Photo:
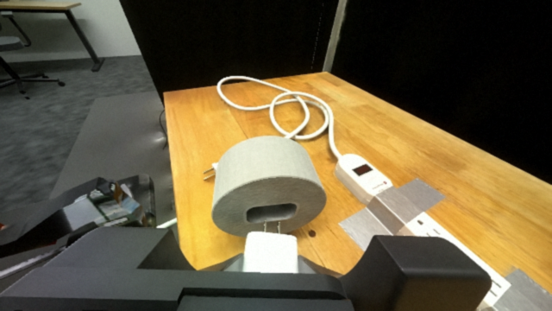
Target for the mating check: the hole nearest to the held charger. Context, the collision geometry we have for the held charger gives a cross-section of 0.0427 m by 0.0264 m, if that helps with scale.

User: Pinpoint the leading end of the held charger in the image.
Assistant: (271, 221)
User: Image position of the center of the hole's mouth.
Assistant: (271, 213)
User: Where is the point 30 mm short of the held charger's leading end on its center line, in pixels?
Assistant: (270, 256)
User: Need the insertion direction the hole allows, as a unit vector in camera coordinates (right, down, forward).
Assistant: [-0.17, -0.68, 0.72]
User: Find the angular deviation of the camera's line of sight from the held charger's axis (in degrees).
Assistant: 65 degrees
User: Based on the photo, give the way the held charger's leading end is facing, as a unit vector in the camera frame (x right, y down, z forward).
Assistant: [0.02, -0.70, 0.72]
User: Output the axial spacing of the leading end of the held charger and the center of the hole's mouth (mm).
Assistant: 1.3 mm
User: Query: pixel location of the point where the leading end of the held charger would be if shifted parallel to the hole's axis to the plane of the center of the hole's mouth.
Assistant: (271, 219)
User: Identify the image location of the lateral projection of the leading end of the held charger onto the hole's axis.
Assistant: (271, 214)
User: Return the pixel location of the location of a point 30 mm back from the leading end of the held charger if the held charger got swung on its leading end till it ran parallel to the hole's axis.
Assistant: (277, 256)
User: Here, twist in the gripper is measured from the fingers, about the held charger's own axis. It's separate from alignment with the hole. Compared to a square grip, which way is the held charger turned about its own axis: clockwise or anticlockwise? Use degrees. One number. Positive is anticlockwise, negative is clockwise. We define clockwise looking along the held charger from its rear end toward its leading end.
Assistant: -11
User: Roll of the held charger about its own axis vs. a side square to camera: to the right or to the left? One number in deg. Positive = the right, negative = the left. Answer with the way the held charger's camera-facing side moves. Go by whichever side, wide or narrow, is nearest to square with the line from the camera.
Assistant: 11
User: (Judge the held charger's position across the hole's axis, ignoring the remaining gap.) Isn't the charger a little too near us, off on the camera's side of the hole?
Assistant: No
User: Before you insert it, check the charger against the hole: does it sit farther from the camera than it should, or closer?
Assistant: Farther
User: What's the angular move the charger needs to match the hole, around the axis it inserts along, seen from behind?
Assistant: 8 degrees counterclockwise
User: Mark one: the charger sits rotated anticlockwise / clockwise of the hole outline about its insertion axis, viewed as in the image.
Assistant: clockwise
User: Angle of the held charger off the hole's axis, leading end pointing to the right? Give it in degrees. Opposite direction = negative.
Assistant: 11
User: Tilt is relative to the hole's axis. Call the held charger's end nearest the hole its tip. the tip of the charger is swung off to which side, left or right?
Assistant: right
